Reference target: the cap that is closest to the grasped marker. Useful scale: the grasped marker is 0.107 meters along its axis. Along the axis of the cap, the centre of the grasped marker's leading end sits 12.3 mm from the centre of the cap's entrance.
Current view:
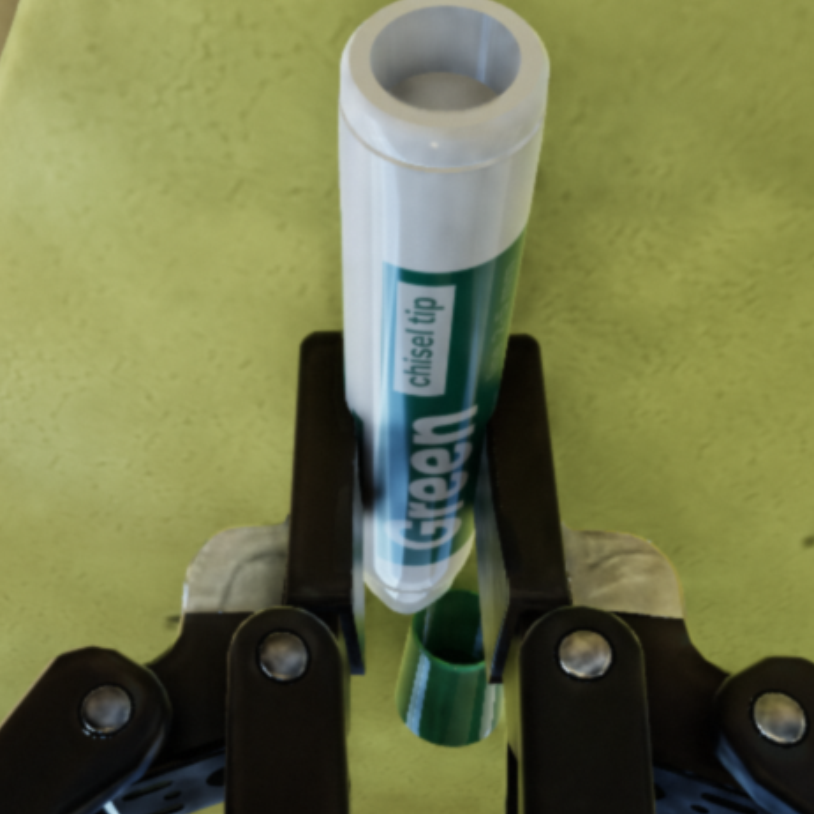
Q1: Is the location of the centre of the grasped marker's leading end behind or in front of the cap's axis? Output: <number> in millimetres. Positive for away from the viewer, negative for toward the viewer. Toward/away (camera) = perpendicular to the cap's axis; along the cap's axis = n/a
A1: -3.0

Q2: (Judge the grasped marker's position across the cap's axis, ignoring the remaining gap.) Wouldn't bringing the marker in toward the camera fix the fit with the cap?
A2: No

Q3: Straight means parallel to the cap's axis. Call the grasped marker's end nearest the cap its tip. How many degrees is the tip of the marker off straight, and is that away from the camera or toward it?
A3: 12°, away from the camera

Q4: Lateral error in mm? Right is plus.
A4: -9.1 mm

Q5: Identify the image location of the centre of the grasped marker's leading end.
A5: (406, 590)

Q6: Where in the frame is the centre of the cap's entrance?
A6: (459, 627)

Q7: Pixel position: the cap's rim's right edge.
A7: (505, 633)

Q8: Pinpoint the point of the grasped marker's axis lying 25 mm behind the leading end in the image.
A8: (411, 516)

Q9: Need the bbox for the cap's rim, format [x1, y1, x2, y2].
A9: [415, 590, 504, 665]

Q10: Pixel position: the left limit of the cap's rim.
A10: (415, 621)

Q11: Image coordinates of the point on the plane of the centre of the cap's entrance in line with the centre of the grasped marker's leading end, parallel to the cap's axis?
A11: (402, 634)
